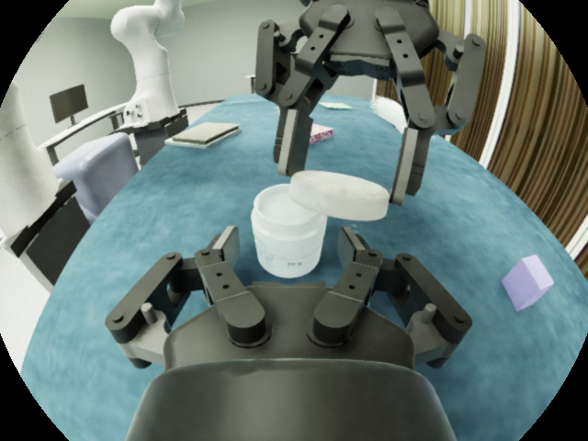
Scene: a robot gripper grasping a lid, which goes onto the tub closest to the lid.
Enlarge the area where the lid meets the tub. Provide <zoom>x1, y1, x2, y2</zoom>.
<zoom>240, 70, 500, 330</zoom>
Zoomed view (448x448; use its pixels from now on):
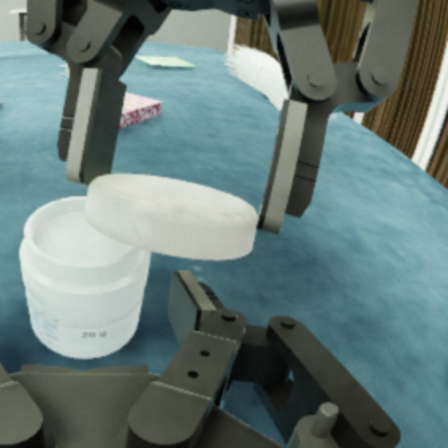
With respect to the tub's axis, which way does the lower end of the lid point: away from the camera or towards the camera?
towards
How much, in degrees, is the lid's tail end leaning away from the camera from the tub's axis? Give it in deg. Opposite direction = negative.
18
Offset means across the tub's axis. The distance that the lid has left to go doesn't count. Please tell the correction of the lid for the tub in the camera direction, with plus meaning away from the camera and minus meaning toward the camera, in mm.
+9 mm
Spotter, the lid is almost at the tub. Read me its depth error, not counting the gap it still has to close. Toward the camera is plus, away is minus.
+9 mm
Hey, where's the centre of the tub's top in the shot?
(85, 226)
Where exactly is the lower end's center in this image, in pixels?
(169, 227)
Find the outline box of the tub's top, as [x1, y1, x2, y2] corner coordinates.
[24, 196, 145, 266]
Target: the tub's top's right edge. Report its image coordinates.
(146, 232)
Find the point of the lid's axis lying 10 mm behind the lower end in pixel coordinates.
(174, 197)
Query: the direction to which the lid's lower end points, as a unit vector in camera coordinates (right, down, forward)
[-0.12, 0.92, 0.37]
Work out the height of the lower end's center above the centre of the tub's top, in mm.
9 mm
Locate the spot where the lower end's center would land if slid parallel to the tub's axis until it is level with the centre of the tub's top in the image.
(165, 249)
